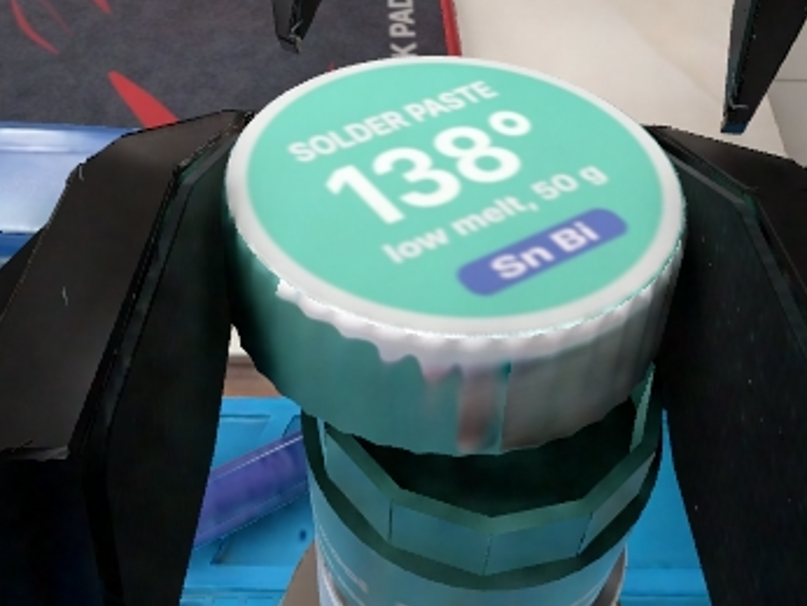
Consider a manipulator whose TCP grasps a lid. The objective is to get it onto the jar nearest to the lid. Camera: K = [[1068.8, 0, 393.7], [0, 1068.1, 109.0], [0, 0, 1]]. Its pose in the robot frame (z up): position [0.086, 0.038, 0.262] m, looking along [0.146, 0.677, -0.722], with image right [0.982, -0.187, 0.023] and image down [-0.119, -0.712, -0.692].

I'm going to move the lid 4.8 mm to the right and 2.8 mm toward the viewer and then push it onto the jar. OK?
No. Tilt the lid's top 12° toward the viewer, pivoting on its bottom. Then make that move, and slide it straight on.
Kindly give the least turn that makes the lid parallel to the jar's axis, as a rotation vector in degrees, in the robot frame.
[12, -3, 0]
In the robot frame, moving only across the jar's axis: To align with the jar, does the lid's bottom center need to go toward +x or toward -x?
+x
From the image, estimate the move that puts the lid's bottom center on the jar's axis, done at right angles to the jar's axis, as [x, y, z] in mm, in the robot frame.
[3.5, -4.2, 0.0]
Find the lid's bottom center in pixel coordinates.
[444, 281]
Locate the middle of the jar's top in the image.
[489, 355]
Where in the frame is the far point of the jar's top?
[504, 215]
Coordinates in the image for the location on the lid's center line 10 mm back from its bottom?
[452, 191]
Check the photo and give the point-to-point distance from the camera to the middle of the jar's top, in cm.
9.9 cm
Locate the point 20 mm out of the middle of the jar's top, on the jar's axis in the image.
[511, 218]
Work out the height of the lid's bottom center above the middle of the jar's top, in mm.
6.6
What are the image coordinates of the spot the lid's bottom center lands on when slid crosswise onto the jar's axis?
[495, 315]
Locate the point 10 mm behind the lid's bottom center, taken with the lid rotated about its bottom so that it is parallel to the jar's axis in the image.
[452, 210]
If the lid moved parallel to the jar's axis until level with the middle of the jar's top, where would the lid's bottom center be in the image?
[440, 322]
